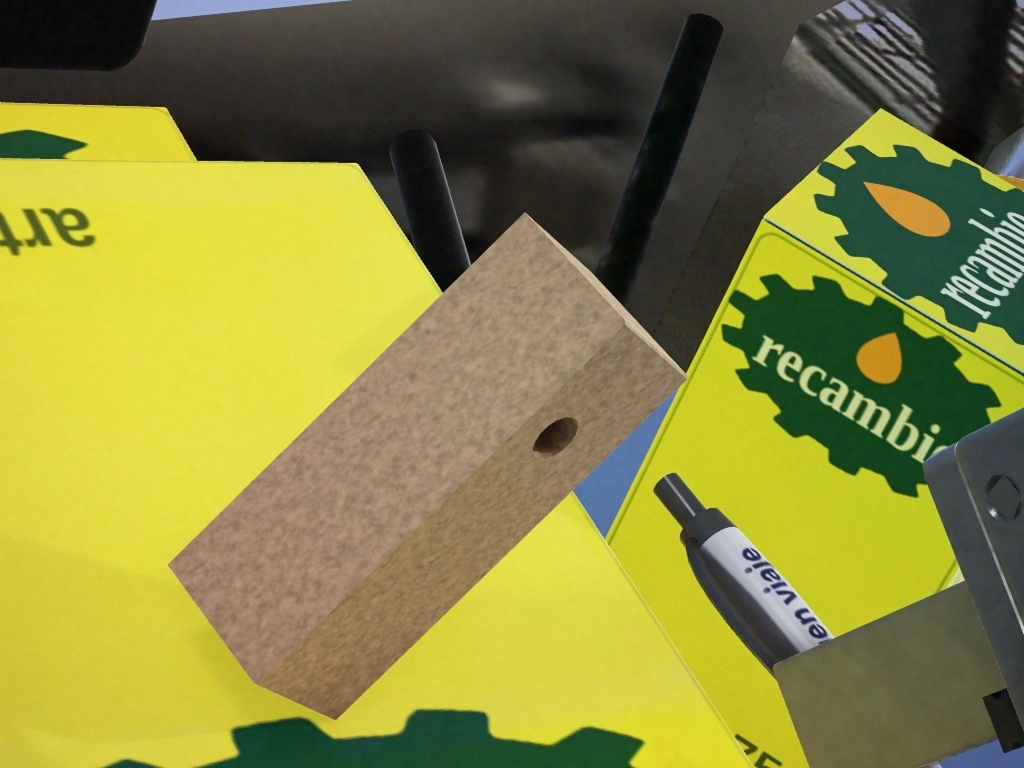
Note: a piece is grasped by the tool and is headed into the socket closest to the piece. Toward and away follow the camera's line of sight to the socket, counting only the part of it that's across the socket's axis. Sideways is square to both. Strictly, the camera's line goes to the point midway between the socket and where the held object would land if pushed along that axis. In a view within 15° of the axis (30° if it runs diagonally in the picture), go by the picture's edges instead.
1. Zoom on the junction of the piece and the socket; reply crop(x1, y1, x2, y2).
crop(500, 310, 800, 610)
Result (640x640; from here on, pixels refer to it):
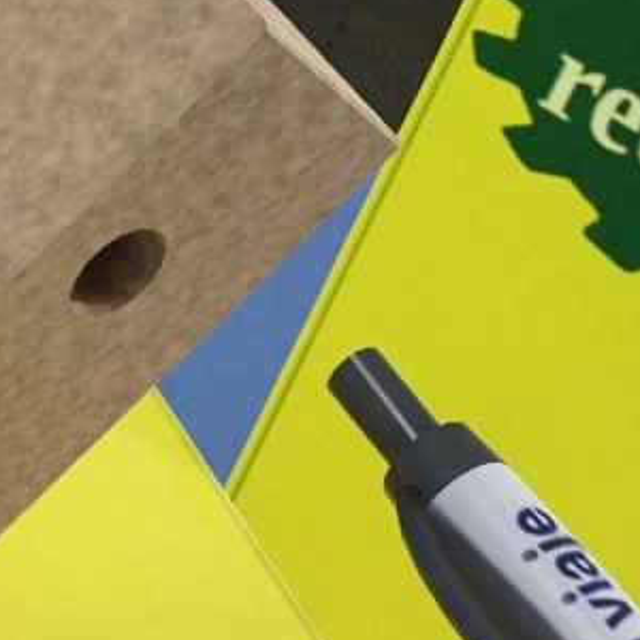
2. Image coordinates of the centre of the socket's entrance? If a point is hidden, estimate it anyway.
[118, 273]
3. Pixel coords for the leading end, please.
[353, 370]
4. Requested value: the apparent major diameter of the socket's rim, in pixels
116 px
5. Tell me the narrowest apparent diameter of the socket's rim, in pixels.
58 px
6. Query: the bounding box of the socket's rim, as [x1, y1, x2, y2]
[69, 229, 166, 317]
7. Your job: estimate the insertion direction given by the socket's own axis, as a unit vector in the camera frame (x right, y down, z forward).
[-0.56, -0.64, 0.53]
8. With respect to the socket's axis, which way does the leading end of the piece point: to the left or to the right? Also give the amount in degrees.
Right, 2 degrees
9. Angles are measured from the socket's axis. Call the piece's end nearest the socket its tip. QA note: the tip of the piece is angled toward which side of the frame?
Right
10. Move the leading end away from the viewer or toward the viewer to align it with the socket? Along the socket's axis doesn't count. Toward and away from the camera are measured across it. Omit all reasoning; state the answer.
Toward
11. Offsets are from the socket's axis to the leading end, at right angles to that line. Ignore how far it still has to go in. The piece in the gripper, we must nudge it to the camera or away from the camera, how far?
To the camera, 6.0 mm.
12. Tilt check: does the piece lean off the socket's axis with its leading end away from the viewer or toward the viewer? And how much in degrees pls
Toward, 2 degrees
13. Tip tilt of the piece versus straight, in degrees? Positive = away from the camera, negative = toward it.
-2°
